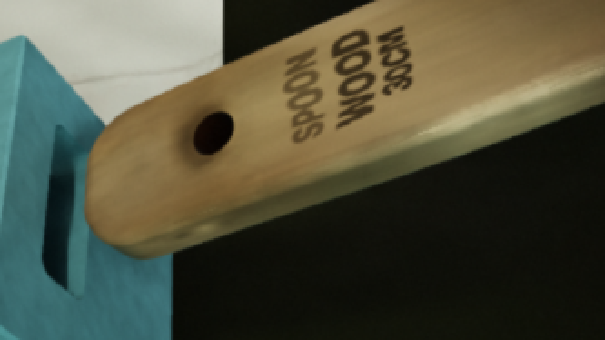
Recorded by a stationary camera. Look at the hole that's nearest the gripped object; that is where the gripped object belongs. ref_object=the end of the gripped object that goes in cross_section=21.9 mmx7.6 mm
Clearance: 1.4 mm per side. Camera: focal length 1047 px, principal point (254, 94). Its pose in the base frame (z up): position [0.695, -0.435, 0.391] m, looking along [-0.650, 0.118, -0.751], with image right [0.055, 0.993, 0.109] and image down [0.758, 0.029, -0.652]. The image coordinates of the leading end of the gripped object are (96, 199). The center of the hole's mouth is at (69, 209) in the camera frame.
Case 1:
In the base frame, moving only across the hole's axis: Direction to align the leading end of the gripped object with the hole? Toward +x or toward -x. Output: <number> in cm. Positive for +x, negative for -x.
0.04
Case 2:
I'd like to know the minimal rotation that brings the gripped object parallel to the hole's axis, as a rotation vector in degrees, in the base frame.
[-8, -1, 2]
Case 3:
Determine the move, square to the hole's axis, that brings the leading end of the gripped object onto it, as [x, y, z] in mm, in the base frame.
[0.4, -0.1, 0.2]
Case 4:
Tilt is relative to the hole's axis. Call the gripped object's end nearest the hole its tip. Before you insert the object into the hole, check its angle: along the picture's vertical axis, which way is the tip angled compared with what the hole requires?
Down
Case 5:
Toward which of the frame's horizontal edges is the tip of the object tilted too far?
Toward the bottom edge
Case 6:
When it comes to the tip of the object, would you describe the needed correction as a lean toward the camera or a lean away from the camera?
Toward
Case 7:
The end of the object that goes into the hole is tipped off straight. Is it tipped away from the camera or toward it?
away
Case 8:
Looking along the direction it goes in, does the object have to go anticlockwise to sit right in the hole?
No
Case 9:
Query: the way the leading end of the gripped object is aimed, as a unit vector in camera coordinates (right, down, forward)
[-0.85, 0.35, 0.40]
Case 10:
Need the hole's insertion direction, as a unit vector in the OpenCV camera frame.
[-0.91, 0.31, 0.28]
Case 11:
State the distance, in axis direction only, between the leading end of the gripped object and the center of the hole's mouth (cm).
0.42
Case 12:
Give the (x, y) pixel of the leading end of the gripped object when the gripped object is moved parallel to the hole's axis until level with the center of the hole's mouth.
(70, 207)
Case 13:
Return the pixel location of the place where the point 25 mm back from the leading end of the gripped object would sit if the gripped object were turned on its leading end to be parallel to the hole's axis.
(264, 144)
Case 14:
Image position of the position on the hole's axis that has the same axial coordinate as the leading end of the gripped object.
(95, 200)
